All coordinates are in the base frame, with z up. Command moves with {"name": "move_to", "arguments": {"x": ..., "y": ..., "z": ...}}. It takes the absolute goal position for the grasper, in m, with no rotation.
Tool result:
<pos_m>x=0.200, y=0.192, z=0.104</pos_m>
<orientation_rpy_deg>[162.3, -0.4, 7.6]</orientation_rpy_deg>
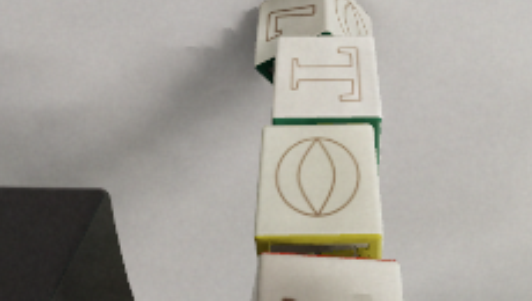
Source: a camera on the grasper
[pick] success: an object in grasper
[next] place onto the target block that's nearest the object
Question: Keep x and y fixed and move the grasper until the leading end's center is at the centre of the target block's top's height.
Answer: {"name": "move_to", "arguments": {"x": 0.200, "y": 0.192, "z": 0.099}}
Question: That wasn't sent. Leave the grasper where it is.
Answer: {"name": "move_to", "arguments": {"x": 0.200, "y": 0.192, "z": 0.104}}
